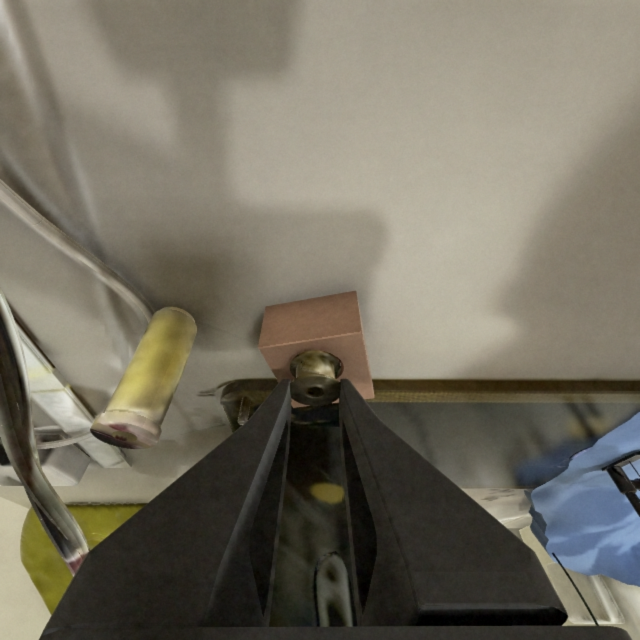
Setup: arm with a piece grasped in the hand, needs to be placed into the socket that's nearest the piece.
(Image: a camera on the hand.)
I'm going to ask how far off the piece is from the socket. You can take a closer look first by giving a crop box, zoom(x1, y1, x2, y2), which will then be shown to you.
zoom(240, 300, 360, 420)
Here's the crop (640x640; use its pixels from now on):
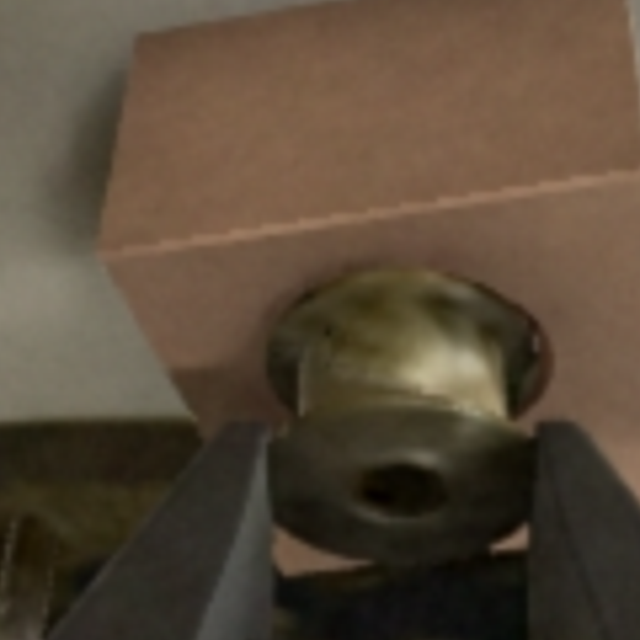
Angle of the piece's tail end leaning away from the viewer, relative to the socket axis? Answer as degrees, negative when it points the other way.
-1
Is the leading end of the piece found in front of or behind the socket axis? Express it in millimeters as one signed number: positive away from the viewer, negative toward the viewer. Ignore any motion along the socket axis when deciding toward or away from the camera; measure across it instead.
-5
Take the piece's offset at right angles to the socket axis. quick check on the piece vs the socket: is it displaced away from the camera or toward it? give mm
toward the camera, 5 mm
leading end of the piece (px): (402, 357)
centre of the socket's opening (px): (410, 366)
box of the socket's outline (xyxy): [267, 275, 554, 447]
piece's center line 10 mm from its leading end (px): (401, 471)
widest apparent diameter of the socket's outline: 287 px
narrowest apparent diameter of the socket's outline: 171 px
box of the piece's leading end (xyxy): [266, 268, 537, 435]
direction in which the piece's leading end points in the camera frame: [-0.01, -0.69, 0.72]
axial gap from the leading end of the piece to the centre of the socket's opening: 3 mm
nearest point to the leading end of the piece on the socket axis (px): (410, 395)
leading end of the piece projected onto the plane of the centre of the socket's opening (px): (402, 327)
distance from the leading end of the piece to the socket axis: 5 mm
